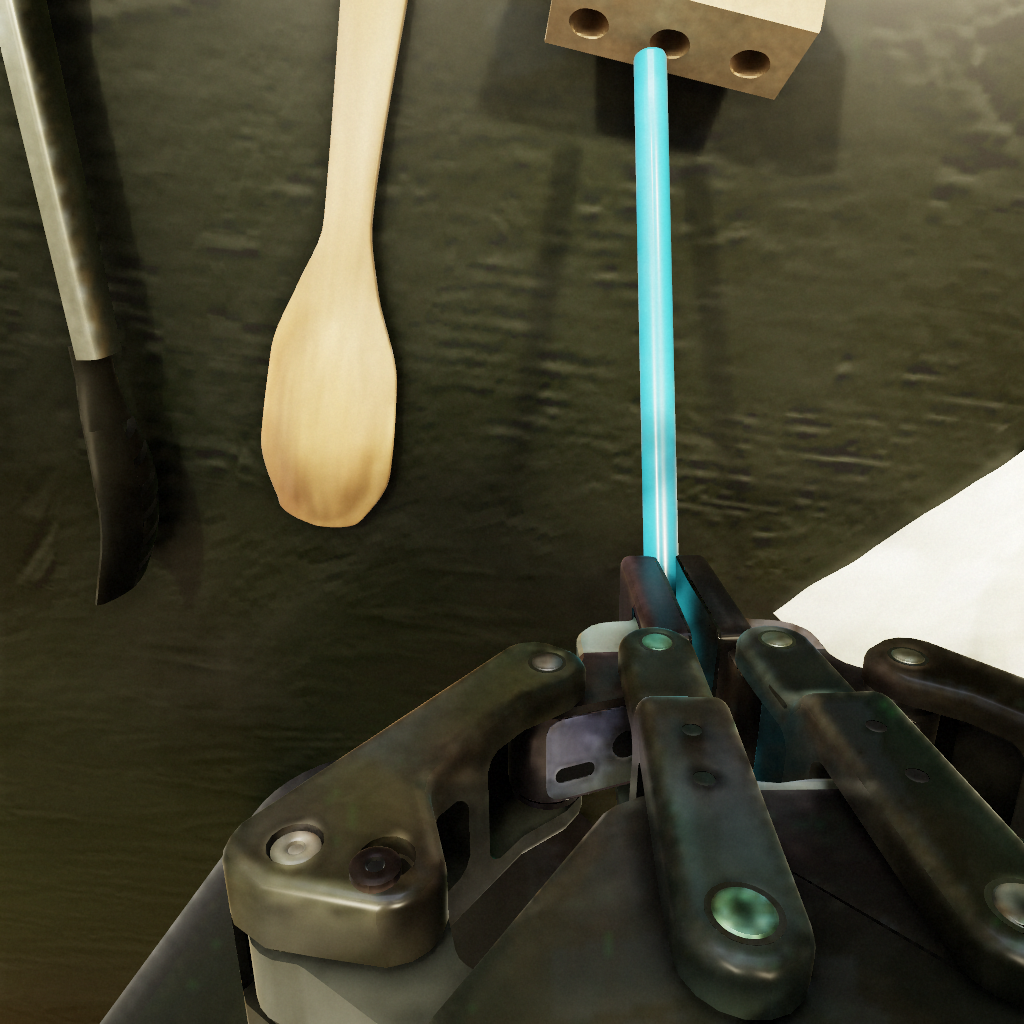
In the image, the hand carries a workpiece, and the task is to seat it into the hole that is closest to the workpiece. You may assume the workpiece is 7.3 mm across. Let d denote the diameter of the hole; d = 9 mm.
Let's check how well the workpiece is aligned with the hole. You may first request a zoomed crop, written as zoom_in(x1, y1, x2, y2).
zoom_in(580, 20, 750, 190)
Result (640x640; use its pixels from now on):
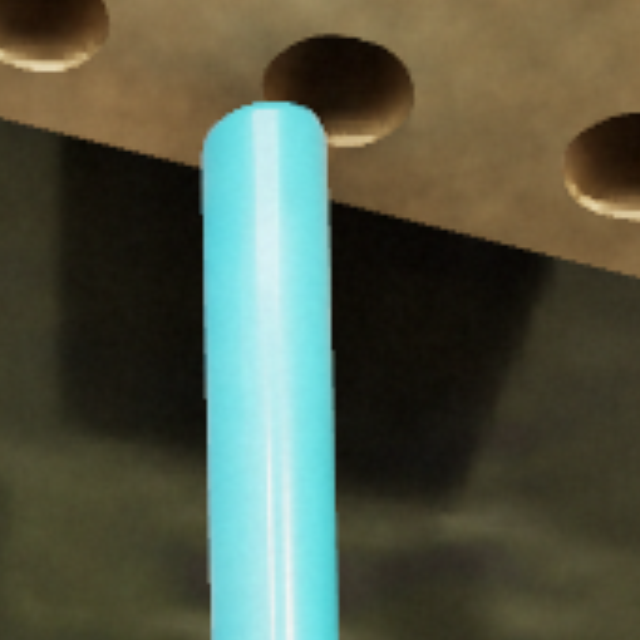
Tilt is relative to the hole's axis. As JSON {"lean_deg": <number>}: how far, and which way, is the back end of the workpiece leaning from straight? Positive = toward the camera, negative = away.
{"lean_deg": -3}
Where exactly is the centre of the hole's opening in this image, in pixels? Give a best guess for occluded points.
(338, 91)
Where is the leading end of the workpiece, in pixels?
(263, 131)
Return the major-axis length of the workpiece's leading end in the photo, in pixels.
126 px
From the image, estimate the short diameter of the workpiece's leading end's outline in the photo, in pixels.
77 px
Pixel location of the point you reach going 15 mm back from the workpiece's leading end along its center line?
(269, 377)
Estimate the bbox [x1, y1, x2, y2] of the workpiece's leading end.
[201, 91, 326, 170]
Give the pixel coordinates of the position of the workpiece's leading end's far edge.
(255, 171)
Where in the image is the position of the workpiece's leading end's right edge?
(326, 129)
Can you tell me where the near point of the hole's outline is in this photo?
(350, 35)
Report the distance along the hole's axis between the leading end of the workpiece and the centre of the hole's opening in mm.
3 mm
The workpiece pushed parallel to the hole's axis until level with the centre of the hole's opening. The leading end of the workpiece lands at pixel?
(272, 87)
